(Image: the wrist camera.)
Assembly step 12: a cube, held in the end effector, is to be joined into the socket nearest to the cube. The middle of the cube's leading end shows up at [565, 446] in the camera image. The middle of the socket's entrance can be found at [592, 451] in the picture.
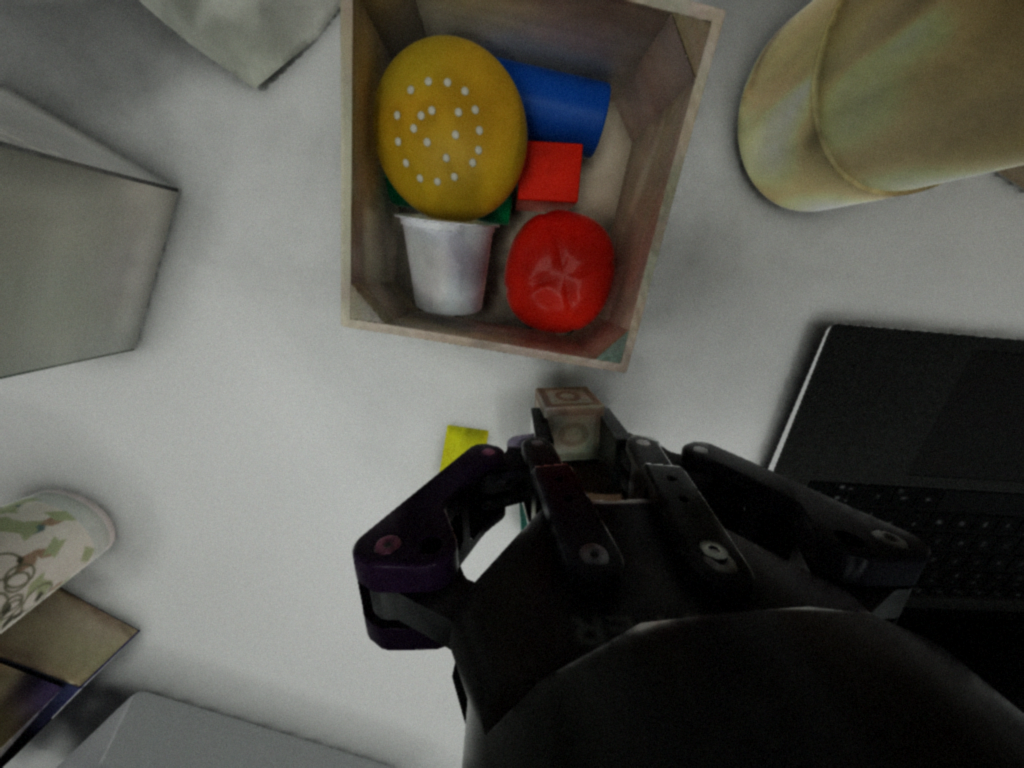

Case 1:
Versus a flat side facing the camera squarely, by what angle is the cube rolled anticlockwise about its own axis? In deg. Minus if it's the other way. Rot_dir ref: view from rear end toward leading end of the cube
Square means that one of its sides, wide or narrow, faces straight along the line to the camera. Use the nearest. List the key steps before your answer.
Across its leading end, its midline runs from [538, 448] to [591, 445]
Square to the camera, that would run from [538, 444] to [592, 448]
So it's rolled about 15° anticlockwise
Final answer: 15
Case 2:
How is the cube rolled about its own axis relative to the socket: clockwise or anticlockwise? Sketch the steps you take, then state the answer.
Across its leading end, its midline runs from [538, 448] to [591, 445]
Matched to the socket, that would run from [538, 446] to [592, 446]
So it's rolled about 5° anticlockwise
Final answer: anticlockwise
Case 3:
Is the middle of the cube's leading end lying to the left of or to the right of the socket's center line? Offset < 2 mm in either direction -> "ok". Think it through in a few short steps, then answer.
Leading end at [565, 446], socket at [592, 451]
Gap along the axis ≈ 2.4 mm
Pushed straight in, it lands at [564, 450]
Its miss has a component of 27.5 px to the left
Scale that way ≈ 1.9 px/mm
Offset = 27.5 / 1.9 = 14.5 mm
Final answer: left
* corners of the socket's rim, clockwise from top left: [560, 438], [612, 437], [630, 467], [568, 467]
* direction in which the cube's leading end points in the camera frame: [0.01, 0.95, 0.32]
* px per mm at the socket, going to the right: 1.9
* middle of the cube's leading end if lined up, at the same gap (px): [592, 447]
